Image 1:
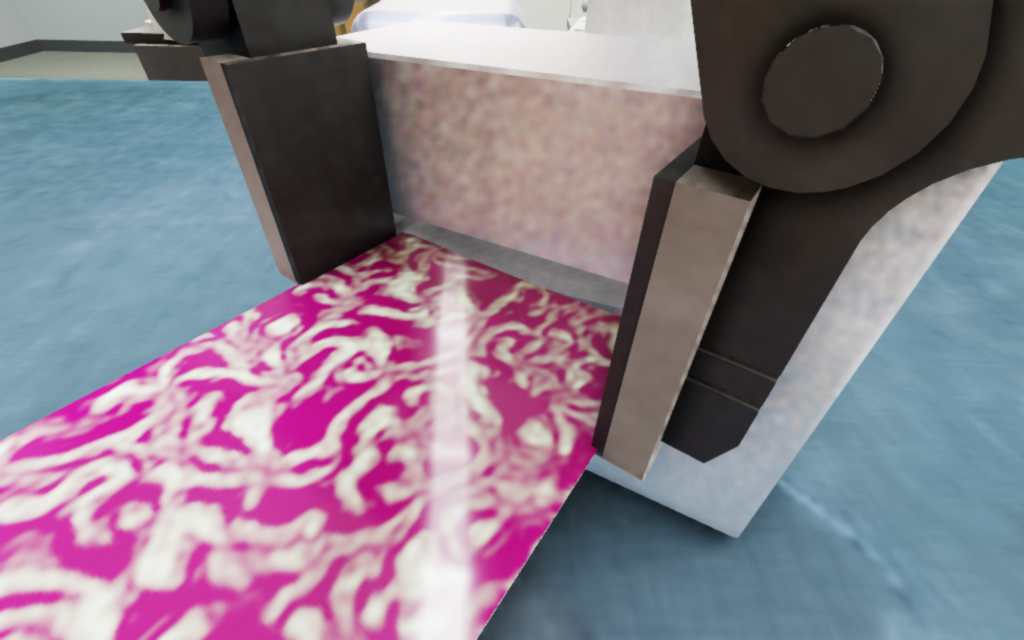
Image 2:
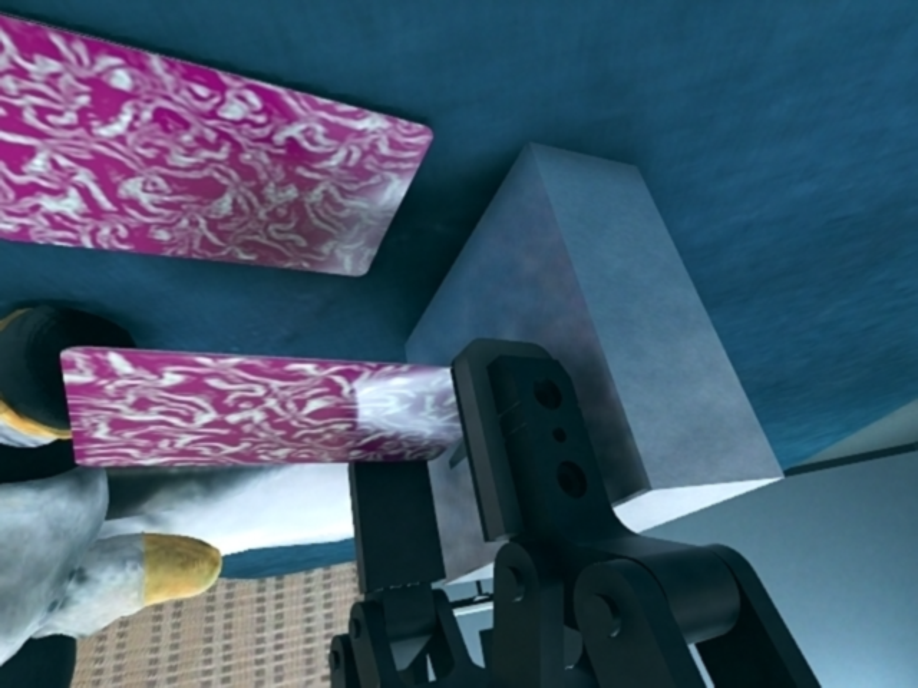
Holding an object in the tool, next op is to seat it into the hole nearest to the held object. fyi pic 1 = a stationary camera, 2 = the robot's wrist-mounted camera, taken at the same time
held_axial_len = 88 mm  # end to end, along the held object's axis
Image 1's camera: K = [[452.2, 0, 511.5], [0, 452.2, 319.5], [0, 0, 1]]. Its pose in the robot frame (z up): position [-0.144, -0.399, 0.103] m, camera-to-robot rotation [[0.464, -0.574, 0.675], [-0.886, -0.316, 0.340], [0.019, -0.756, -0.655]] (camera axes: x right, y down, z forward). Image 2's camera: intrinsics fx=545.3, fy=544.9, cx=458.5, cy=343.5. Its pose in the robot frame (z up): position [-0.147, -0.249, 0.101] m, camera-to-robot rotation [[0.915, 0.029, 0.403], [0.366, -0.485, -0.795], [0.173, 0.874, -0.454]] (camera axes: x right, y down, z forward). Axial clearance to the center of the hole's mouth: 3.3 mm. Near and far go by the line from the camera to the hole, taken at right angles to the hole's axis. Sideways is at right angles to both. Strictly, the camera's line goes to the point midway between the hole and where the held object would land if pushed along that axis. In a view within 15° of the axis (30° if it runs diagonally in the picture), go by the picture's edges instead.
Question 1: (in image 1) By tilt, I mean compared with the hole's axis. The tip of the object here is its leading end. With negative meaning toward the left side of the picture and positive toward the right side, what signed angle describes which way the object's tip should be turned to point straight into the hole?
-5°
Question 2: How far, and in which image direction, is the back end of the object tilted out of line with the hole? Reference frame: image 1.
5° to the left
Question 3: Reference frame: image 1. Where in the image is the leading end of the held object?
[515, 276]
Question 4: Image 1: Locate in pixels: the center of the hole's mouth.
[524, 267]
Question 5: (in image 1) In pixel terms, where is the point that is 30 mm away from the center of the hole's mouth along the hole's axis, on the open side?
[425, 372]
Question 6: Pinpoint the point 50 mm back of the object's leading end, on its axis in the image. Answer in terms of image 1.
[258, 485]
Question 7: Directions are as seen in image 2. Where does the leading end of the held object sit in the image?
[481, 421]
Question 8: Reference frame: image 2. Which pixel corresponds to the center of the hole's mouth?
[492, 420]
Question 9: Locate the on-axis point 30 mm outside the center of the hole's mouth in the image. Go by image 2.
[382, 423]
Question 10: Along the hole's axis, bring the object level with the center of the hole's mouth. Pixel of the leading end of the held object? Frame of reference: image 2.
[492, 421]
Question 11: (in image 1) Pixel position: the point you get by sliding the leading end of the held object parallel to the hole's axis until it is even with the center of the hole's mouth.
[524, 267]
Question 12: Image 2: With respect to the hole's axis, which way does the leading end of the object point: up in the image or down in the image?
down
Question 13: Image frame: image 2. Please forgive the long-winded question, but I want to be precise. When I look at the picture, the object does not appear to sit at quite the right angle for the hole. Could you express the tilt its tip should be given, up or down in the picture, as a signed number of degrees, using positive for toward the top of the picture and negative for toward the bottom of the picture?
+2°
